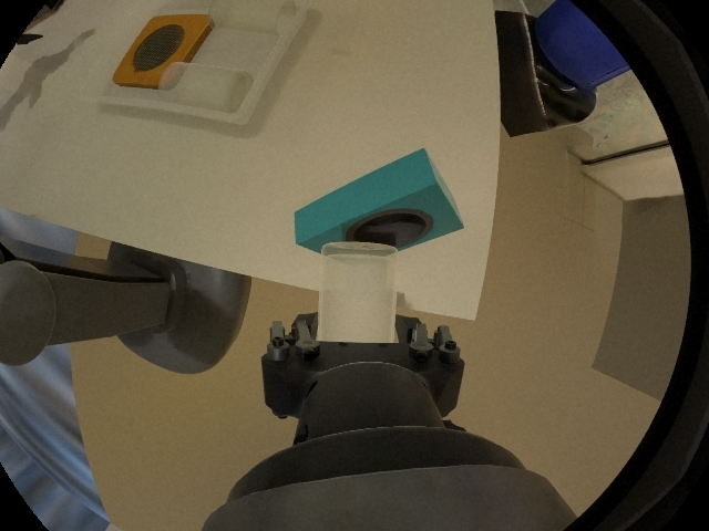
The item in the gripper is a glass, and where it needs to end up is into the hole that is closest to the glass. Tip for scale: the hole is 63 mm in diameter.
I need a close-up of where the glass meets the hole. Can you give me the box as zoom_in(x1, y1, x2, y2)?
zoom_in(230, 150, 450, 370)
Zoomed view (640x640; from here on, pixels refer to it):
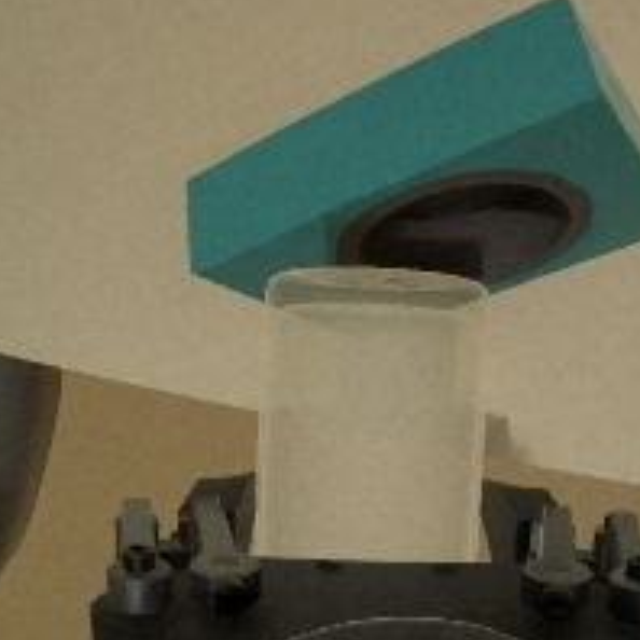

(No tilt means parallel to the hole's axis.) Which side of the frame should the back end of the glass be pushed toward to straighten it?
Right

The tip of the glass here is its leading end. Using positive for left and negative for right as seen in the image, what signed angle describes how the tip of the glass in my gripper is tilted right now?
-12.8°

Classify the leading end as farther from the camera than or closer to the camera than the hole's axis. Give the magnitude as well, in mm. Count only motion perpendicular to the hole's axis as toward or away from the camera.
6.7 mm closer

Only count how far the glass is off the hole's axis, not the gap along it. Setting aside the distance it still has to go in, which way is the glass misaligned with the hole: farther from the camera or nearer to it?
Nearer

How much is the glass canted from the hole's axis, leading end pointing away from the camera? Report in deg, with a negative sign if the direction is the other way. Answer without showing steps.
-16.7

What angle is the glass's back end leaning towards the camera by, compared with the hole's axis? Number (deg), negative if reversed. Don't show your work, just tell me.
-16.7

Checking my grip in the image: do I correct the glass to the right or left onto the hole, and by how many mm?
Right, 26.4 mm

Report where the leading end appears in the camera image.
[378, 279]

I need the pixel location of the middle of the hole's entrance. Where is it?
[465, 240]

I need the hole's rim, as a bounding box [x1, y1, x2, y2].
[358, 183, 570, 285]

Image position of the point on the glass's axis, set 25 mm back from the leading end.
[374, 369]

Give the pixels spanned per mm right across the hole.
3.4

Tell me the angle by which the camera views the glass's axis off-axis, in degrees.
83.7

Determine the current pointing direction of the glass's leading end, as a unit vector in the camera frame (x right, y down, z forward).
[0.05, -1.00, 0.04]

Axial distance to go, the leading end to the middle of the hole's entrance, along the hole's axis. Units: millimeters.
10.4 mm

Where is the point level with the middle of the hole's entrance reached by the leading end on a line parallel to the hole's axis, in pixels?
[373, 246]
